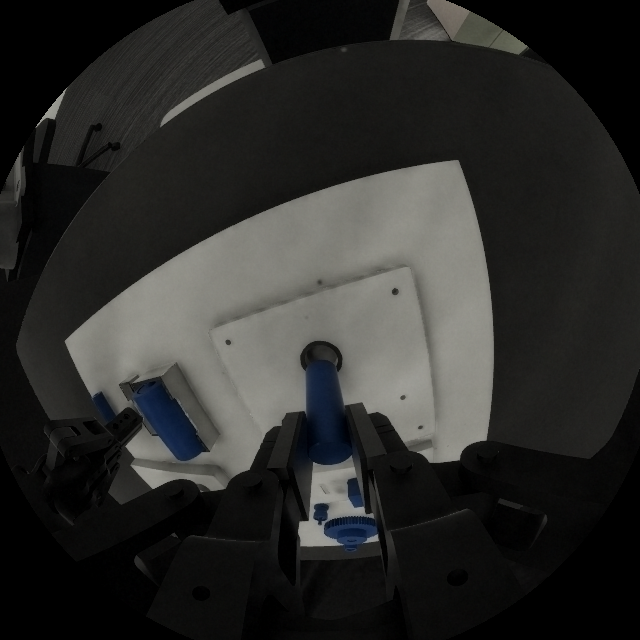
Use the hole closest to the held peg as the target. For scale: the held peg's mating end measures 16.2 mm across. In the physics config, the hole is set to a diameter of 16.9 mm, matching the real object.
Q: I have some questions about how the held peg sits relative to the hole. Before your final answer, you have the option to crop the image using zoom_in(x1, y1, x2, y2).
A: zoom_in(240, 300, 410, 470)
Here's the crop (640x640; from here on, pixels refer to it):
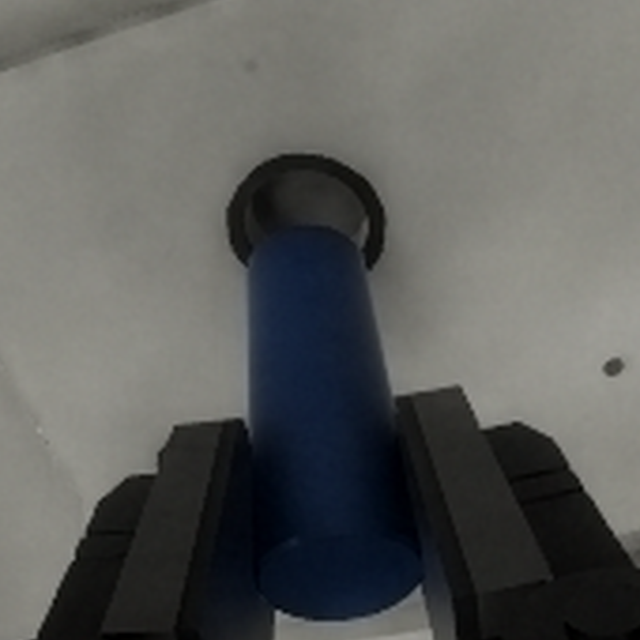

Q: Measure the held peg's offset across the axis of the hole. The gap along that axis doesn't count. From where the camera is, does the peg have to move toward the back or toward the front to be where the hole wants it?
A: front

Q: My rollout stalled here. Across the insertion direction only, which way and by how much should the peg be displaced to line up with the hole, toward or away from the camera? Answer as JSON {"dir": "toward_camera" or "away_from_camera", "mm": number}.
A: {"dir": "toward_camera", "mm": 4.5}

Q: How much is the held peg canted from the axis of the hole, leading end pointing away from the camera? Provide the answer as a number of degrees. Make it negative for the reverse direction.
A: -5

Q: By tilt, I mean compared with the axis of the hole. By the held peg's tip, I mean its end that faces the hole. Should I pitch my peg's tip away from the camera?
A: Yes.

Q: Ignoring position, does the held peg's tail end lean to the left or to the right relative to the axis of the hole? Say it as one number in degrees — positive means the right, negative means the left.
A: 9

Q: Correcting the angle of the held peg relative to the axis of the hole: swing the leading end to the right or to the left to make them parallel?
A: Right

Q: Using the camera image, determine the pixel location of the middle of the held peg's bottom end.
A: (305, 272)

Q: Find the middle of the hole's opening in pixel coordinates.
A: (305, 227)

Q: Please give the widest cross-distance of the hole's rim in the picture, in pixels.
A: 125 px

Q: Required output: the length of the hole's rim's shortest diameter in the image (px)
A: 110 px

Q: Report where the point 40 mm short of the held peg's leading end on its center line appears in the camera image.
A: (332, 505)

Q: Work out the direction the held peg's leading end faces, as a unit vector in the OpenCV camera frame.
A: [-0.06, -0.41, 0.91]

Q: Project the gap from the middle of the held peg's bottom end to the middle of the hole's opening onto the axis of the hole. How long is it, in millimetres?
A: 4.3 mm

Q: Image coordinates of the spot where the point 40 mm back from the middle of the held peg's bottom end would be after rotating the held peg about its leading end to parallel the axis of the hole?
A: (275, 477)

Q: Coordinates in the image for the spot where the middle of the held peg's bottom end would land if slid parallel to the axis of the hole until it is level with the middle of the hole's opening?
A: (307, 256)

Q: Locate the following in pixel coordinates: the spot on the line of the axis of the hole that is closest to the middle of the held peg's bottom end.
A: (302, 242)
